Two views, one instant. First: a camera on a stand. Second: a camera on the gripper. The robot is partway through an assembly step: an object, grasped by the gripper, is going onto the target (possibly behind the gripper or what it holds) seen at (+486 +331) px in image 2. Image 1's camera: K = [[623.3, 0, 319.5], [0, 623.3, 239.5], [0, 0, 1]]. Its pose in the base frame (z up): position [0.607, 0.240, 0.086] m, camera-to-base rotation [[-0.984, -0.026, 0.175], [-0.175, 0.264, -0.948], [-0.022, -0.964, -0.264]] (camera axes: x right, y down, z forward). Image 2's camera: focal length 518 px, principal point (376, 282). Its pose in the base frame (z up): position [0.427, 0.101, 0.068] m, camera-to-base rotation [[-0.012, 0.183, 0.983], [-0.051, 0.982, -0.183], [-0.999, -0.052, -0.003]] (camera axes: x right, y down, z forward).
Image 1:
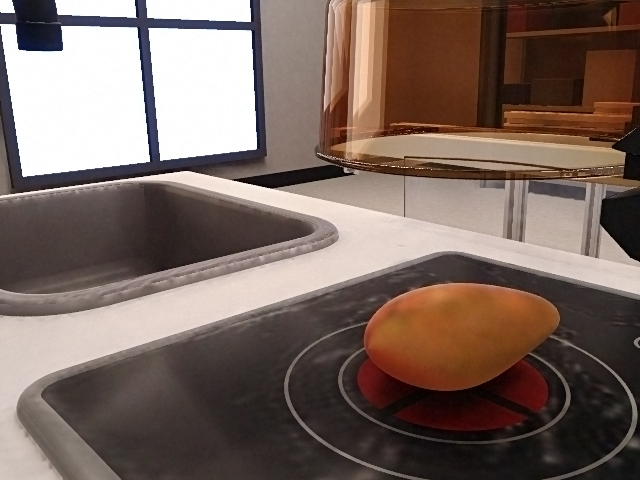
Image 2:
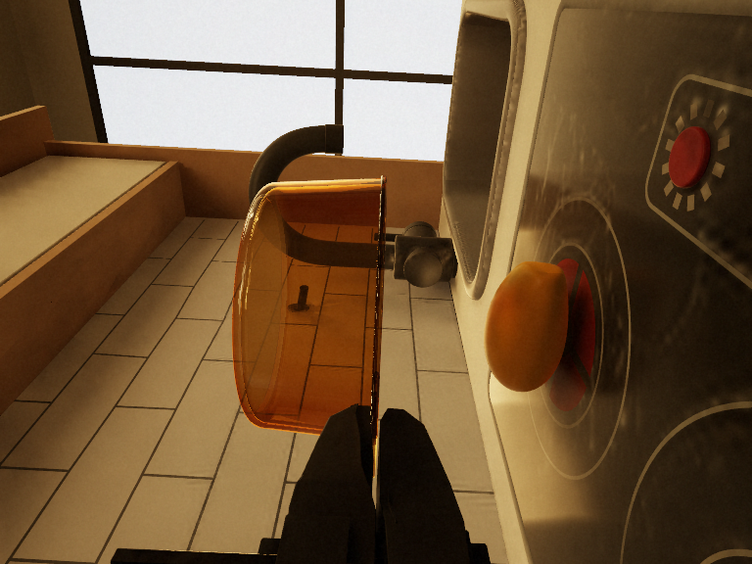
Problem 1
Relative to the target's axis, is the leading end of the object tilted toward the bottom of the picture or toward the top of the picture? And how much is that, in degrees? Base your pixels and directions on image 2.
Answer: up, 0.5 degrees

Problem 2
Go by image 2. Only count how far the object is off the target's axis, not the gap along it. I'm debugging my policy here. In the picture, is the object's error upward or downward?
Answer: Upward

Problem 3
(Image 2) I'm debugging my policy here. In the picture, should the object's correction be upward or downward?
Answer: Downward

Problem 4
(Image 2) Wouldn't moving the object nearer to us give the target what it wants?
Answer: No

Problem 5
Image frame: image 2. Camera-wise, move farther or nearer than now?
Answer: Farther

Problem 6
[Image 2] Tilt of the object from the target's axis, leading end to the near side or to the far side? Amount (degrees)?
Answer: near side, 0.1 degrees
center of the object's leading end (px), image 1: (483, 150)
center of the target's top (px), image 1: (455, 290)
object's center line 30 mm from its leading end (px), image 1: (489, 24)
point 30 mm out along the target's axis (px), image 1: (459, 176)
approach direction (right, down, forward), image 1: [0.02, 0.96, 0.26]
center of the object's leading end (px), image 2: (380, 308)
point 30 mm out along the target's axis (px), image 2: (397, 326)
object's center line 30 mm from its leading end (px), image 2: (288, 304)
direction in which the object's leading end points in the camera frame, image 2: [1.00, 0.04, 0.00]
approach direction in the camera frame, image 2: [1.00, 0.05, 0.00]
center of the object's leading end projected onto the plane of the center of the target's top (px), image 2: (491, 314)
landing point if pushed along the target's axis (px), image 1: (476, 285)

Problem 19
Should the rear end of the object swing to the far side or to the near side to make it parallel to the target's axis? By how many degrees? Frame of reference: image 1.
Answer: far side, 0.5 degrees
